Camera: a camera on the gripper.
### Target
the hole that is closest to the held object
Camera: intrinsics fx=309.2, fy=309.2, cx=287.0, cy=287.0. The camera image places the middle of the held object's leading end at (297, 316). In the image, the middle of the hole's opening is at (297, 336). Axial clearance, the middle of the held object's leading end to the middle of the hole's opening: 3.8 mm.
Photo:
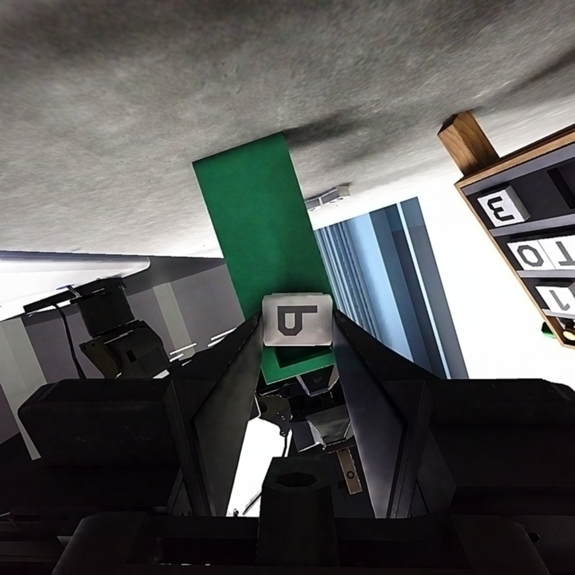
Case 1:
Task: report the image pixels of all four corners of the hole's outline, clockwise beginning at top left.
(263, 319), (316, 303), (331, 352), (279, 368)
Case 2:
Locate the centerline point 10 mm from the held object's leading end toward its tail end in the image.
(297, 320)
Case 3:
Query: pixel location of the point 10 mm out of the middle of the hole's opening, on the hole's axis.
(298, 341)
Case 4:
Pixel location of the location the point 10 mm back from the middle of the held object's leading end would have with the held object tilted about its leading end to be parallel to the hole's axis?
(297, 320)
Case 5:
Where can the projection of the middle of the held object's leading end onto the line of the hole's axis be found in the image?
(298, 338)
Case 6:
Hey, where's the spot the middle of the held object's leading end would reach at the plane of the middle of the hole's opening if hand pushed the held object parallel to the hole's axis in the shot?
(297, 314)
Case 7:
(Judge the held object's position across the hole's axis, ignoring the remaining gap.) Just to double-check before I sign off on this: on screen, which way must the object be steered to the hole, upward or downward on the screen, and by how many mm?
Downward, 10 mm
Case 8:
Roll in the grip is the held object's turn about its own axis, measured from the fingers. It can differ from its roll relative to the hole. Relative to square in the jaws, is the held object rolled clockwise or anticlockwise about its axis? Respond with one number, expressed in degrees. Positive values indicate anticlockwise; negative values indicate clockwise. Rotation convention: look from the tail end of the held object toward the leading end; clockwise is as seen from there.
0
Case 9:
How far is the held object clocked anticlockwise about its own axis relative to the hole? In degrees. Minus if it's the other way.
-17
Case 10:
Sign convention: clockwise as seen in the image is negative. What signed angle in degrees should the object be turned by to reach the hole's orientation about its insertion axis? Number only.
17
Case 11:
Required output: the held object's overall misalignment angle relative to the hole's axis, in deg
1
